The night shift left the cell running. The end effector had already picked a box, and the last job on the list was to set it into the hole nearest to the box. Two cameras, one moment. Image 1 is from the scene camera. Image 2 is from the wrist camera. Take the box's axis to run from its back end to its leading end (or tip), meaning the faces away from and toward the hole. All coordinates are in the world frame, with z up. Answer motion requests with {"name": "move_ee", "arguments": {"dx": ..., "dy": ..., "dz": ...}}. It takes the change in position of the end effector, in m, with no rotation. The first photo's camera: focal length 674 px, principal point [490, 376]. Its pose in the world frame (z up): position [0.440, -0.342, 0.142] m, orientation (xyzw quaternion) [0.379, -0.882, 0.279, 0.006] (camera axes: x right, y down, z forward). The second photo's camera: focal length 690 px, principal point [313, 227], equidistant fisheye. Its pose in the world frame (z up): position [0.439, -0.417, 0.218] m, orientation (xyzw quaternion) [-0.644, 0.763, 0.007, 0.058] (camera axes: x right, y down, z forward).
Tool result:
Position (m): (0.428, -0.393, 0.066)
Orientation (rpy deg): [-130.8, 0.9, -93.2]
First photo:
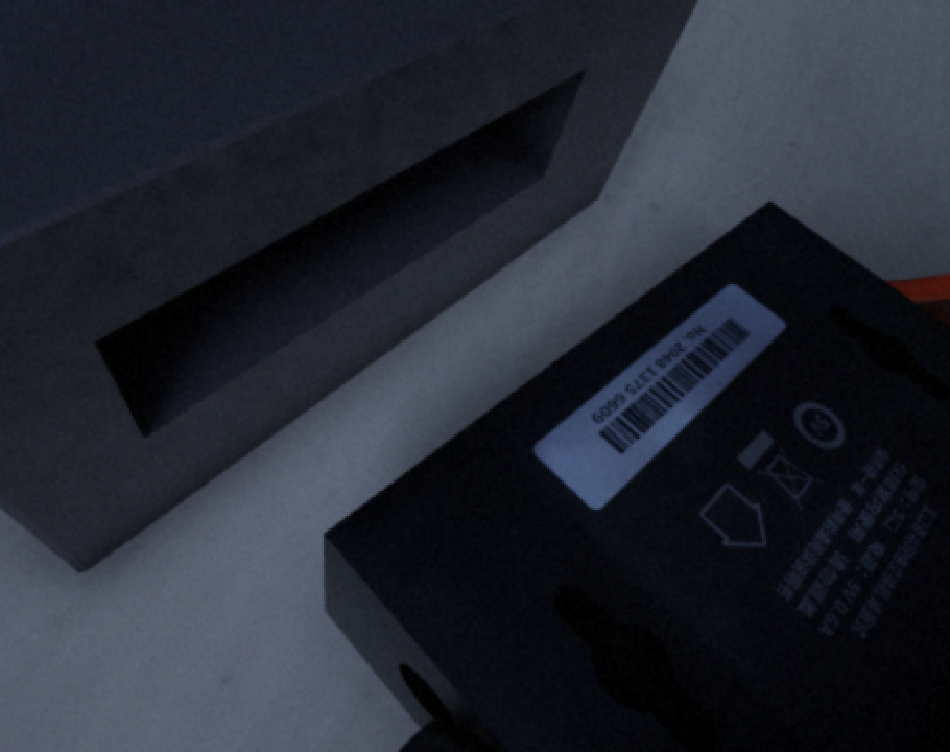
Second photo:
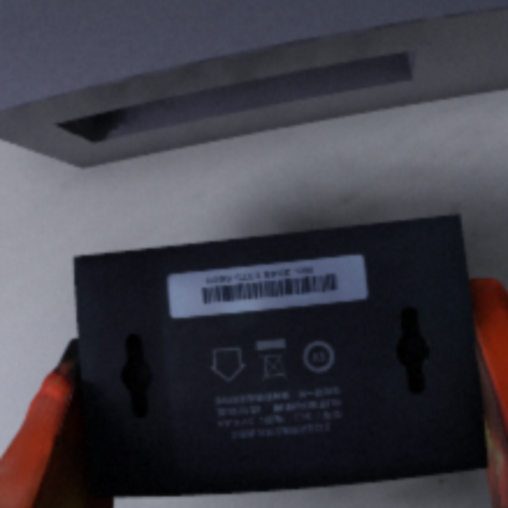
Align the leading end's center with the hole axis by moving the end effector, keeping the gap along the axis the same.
{"name": "move_ee", "arguments": {"dx": 0.000, "dy": 0.002, "dz": -0.002}}
